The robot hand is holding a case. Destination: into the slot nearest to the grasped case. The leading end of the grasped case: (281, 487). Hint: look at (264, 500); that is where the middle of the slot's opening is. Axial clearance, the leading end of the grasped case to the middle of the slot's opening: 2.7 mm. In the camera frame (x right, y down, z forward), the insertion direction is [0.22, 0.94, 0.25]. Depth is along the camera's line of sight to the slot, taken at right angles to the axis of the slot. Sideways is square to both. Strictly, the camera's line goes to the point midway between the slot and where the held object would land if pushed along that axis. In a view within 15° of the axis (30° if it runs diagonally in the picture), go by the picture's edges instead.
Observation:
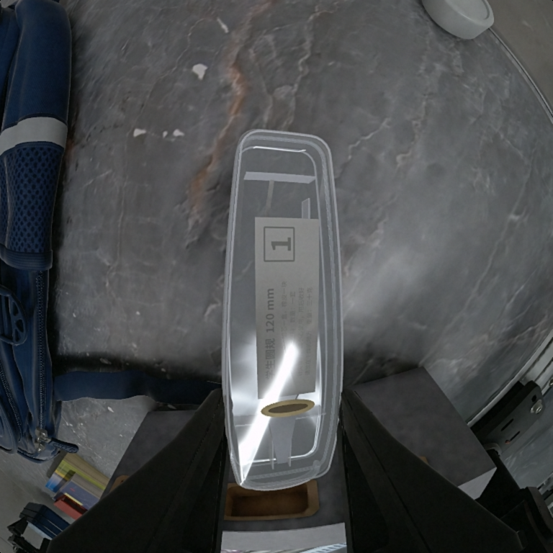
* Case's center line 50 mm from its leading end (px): (282, 400)
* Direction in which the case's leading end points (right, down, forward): [0.00, 1.00, 0.08]
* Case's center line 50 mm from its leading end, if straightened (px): (250, 417)
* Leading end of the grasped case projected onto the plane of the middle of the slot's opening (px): (282, 489)

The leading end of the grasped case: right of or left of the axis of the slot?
Right

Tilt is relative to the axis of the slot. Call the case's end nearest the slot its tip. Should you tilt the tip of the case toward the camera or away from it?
away

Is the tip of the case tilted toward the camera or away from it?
toward

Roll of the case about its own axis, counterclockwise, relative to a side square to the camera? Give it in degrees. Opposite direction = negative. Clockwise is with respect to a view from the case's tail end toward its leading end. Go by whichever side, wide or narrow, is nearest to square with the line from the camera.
+14

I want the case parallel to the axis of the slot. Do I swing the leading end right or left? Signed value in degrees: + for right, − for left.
+16

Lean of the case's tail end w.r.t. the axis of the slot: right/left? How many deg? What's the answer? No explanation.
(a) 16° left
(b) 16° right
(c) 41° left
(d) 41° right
b

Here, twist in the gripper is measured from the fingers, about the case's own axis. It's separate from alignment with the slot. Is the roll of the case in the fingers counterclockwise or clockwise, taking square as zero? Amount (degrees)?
Counterclockwise, 14°

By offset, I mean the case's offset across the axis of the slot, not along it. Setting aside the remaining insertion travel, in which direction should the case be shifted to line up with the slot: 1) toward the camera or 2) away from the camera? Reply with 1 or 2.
1

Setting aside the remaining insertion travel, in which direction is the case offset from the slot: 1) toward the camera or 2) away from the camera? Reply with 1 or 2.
2

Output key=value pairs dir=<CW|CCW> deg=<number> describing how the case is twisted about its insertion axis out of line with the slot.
dir=CCW deg=15

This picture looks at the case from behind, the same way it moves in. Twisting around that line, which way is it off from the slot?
Counterclockwise.
